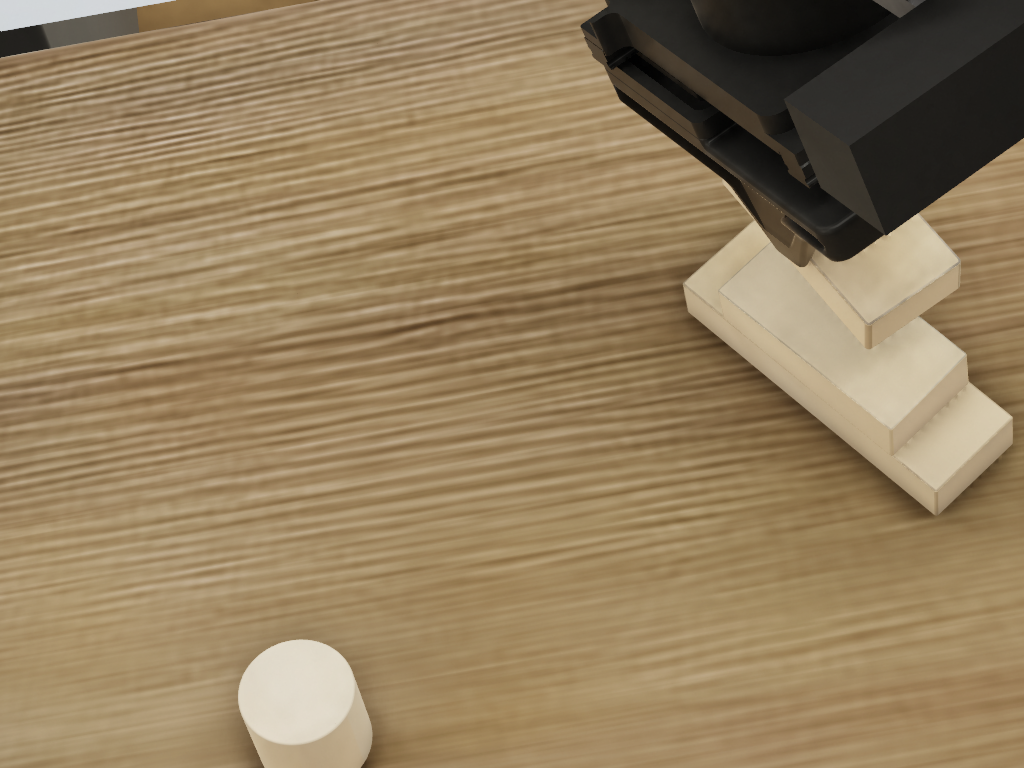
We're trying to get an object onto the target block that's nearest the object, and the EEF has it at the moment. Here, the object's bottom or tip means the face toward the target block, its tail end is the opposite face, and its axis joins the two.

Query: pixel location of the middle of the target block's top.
[842, 322]

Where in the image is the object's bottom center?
[840, 233]

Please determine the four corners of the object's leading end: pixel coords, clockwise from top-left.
[720, 182], [813, 119], [961, 286], [868, 352]

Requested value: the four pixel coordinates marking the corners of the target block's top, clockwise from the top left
[715, 290], [795, 216], [971, 354], [890, 431]

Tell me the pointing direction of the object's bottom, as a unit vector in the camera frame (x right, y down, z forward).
[0.07, 0.42, 0.90]

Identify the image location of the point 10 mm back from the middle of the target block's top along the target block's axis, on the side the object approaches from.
[840, 302]

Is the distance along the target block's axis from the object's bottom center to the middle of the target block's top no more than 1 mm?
No

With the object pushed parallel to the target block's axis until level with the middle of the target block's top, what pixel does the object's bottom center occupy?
[844, 283]

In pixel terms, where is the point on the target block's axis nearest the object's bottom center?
[837, 273]

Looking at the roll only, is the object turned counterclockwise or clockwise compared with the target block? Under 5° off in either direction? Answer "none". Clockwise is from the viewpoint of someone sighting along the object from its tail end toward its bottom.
Clockwise

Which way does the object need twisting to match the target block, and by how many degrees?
Counterclockwise, 9°

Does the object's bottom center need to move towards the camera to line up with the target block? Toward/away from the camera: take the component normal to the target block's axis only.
Yes

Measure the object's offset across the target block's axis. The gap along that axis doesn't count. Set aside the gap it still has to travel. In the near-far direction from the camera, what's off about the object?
It's too far from the camera.

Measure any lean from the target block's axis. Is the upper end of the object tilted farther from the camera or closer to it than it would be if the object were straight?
closer

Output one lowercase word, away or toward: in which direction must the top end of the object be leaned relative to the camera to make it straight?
away
